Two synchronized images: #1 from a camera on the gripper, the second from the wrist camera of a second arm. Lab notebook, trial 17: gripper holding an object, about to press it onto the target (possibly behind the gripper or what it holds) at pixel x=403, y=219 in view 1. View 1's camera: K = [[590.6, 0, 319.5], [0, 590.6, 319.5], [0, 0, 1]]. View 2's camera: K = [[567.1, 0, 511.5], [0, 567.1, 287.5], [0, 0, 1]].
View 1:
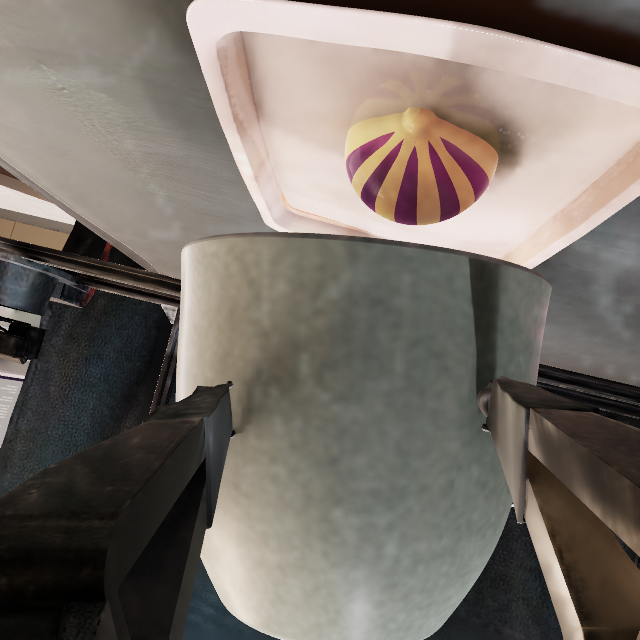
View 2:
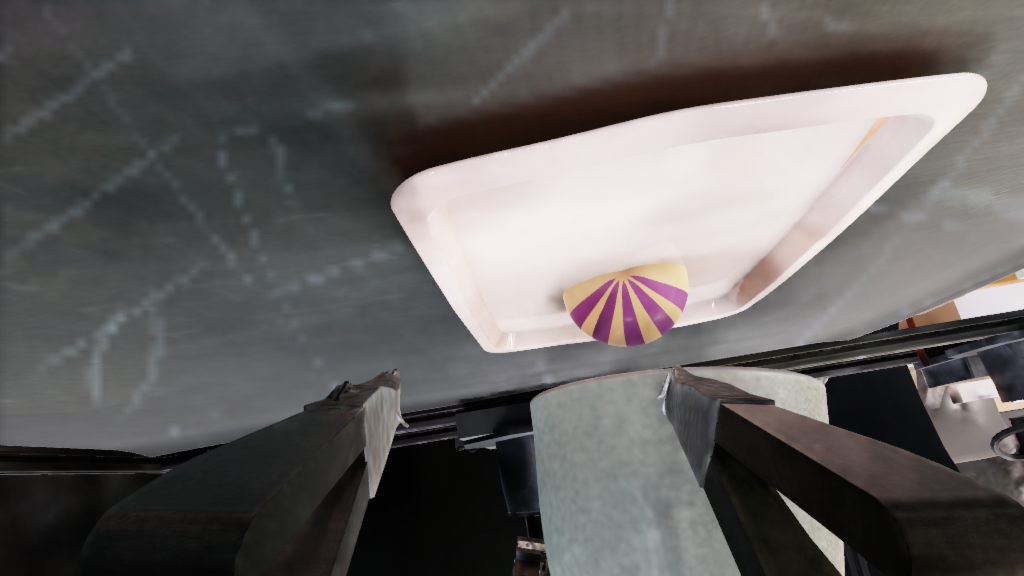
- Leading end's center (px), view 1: [362, 272]
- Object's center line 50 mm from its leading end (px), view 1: [348, 415]
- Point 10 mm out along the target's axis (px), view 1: [397, 245]
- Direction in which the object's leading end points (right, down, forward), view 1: [0.10, -0.99, 0.07]
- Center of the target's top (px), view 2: [637, 343]
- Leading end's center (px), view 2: [670, 397]
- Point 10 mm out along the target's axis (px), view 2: [642, 365]
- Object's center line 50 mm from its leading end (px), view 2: [683, 518]
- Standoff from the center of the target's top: 2.51 cm
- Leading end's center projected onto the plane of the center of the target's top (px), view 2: [657, 343]
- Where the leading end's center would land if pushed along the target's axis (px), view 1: [378, 205]
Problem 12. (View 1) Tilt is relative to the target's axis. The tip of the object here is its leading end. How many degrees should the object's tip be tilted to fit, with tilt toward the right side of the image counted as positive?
8°
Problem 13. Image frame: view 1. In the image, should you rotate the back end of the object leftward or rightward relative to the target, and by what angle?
Leftward, 8°
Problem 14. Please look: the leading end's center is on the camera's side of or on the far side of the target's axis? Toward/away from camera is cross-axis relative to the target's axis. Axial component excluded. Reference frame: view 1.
Camera's side
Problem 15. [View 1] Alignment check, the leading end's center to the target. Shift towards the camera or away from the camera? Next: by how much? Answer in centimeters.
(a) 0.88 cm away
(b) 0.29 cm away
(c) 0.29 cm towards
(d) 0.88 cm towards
a
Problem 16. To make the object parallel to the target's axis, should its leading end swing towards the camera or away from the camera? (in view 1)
Away
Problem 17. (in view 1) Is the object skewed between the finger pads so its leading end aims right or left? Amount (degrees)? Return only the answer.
Right, 6 degrees
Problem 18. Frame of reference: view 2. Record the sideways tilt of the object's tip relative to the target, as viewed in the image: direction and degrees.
Right, 7°
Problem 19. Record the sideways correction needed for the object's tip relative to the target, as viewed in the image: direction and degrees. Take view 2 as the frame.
Left, 7°
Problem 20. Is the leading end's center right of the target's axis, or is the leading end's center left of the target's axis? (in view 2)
Right
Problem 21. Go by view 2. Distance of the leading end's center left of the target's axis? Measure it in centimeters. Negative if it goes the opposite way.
-0.85
